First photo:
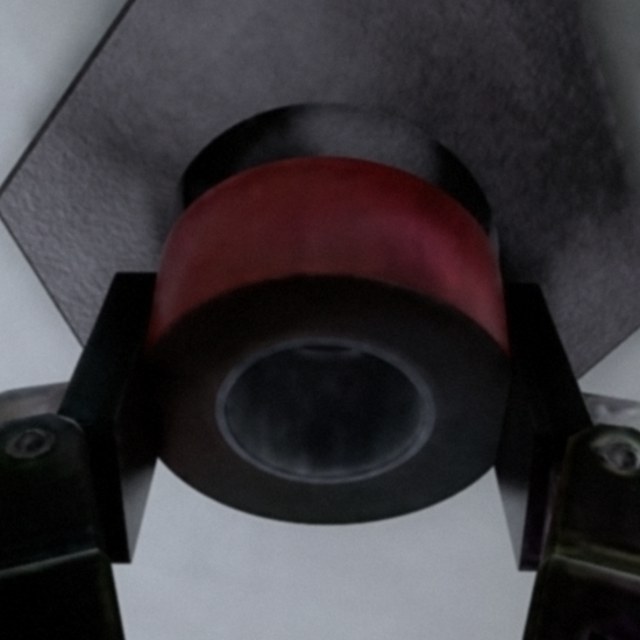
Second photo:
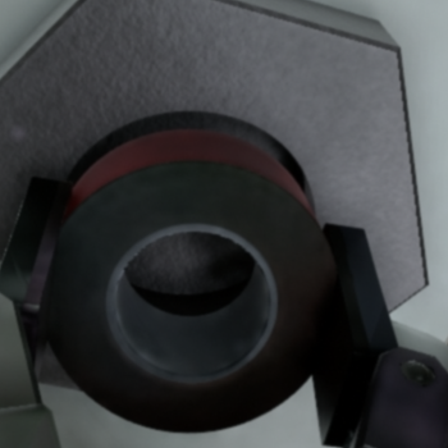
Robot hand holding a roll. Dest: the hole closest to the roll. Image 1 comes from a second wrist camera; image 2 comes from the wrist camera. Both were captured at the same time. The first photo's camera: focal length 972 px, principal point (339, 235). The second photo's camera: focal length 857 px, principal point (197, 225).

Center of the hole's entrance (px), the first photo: (331, 255)
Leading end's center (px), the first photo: (330, 289)
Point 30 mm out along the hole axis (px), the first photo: (317, 366)
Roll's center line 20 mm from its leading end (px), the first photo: (327, 388)
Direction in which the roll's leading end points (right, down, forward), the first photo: [0.01, -0.64, 0.77]
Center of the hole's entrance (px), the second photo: (187, 229)
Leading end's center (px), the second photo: (187, 255)
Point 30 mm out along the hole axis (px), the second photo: (194, 313)
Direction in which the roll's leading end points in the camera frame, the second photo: [-0.04, -0.33, 0.94]
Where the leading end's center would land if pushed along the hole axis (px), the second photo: (185, 229)
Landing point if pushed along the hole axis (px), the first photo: (334, 256)
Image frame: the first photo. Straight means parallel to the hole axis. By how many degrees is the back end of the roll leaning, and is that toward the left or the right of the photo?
3.5°, toward the right.
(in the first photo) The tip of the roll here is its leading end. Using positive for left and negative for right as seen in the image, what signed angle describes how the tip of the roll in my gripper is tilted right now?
3.5°
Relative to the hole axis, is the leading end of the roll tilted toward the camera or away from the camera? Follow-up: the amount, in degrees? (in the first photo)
Toward, 10.1°
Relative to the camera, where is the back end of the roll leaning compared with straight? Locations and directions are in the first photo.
Away from the camera
